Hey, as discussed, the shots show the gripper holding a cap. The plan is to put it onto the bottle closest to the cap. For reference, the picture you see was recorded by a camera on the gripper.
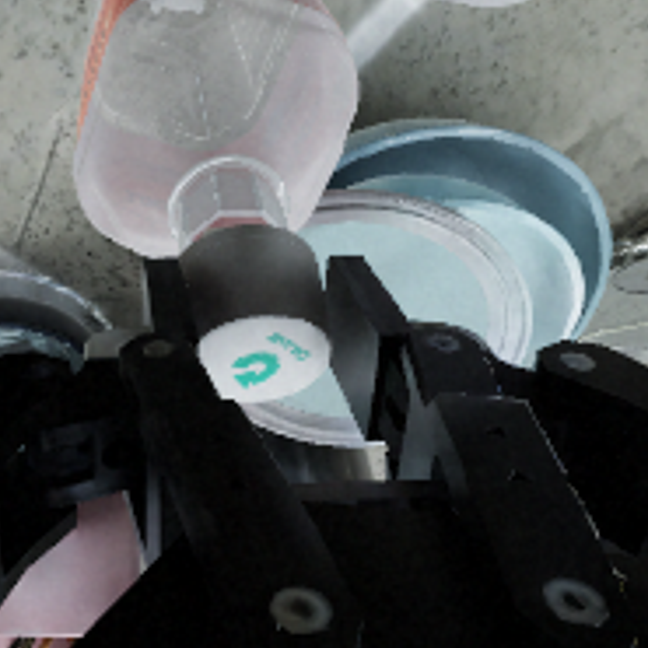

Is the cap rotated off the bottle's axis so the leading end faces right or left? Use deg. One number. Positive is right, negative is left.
2
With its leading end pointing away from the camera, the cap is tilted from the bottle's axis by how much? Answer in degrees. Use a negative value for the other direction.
-13
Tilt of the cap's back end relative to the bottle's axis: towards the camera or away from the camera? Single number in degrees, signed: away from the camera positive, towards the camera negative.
13
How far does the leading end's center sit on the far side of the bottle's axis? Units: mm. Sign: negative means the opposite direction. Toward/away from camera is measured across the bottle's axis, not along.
-8
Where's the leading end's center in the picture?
(242, 277)
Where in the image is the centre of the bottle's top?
(236, 257)
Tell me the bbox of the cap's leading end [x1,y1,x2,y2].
[168, 222, 317, 324]
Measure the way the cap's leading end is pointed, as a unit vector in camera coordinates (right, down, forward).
[-0.04, -0.75, 0.66]
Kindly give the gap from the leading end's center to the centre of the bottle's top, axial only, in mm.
20
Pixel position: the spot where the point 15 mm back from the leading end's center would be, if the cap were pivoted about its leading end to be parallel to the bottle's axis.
(251, 318)
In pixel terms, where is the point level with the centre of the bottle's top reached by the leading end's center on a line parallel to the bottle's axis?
(232, 229)
